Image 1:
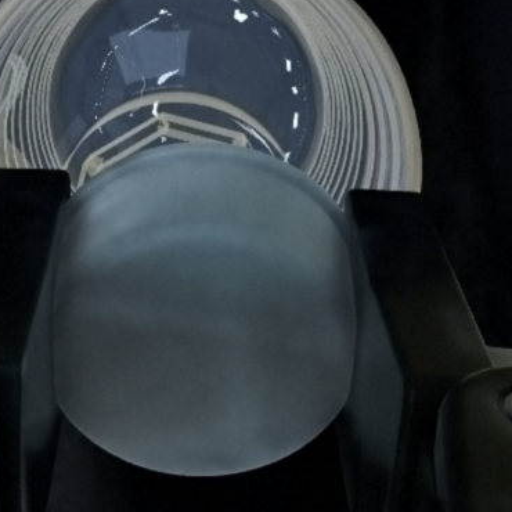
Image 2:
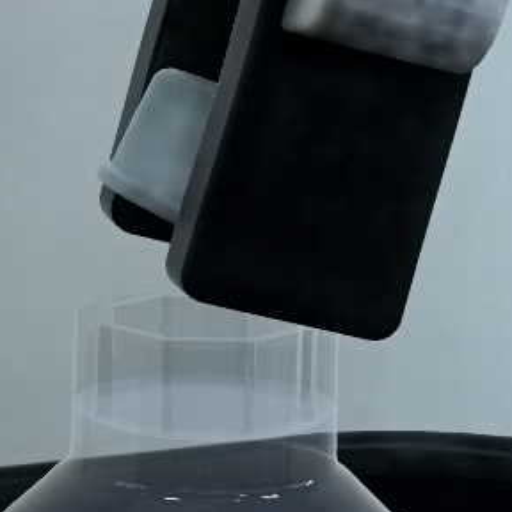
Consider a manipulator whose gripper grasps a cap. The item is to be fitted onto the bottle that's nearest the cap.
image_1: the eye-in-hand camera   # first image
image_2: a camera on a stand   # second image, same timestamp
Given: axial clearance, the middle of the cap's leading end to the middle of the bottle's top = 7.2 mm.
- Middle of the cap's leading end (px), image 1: [202, 281]
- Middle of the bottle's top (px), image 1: [177, 234]
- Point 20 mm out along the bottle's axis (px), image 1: [174, 275]
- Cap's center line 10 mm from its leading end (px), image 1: [201, 348]
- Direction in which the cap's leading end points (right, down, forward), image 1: [-0.03, -0.59, 0.81]
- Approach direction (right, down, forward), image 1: [-0.06, -0.22, 0.97]
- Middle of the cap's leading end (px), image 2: [233, 237]
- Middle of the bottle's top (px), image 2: [207, 316]
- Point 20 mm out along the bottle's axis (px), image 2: [213, 112]
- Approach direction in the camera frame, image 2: [-0.04, 0.98, 0.17]
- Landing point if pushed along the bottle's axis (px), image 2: [231, 309]
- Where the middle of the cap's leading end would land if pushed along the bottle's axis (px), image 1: [202, 266]

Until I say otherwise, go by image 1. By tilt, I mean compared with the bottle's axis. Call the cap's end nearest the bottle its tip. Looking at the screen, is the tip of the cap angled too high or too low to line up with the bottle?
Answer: Too high

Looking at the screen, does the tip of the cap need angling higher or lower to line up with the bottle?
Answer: Lower

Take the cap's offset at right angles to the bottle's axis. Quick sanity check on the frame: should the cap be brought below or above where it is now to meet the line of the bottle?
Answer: Above

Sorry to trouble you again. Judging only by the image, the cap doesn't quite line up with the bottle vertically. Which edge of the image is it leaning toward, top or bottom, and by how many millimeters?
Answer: Bottom, 3 mm
